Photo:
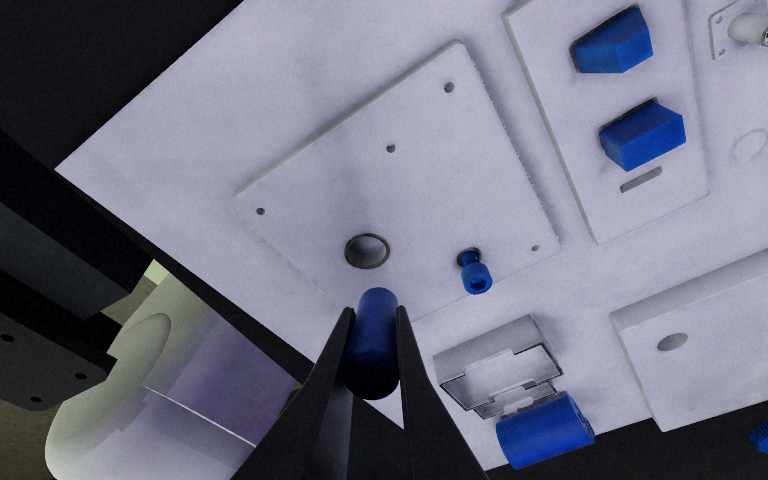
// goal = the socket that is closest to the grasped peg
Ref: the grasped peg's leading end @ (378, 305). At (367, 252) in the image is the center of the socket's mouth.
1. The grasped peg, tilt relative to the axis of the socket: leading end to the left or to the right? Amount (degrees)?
right, 4 degrees

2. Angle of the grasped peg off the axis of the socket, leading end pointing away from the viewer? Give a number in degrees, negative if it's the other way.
24

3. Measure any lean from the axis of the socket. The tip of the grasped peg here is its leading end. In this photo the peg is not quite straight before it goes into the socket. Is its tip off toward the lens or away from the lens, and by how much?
Away from the lens, 24°

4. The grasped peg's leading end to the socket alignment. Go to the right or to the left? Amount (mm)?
left, 3.8 mm

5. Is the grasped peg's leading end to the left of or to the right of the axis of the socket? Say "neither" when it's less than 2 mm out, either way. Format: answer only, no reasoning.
right

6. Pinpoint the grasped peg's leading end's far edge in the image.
(378, 324)

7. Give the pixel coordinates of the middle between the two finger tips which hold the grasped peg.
(373, 310)

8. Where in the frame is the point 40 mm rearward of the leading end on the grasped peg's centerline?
(372, 359)

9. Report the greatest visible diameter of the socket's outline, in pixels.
38 px

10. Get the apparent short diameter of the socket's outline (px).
30 px

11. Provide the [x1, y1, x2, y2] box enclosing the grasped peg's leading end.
[358, 286, 398, 324]

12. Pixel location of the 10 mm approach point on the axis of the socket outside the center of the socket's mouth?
(367, 266)

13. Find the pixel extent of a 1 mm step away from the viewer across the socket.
1.7

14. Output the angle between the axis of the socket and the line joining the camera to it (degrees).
39 degrees

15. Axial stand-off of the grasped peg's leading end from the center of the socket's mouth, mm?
33.2 mm

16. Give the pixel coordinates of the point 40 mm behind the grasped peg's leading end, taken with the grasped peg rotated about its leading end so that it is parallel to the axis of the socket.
(384, 398)

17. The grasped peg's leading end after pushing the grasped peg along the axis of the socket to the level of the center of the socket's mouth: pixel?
(375, 253)
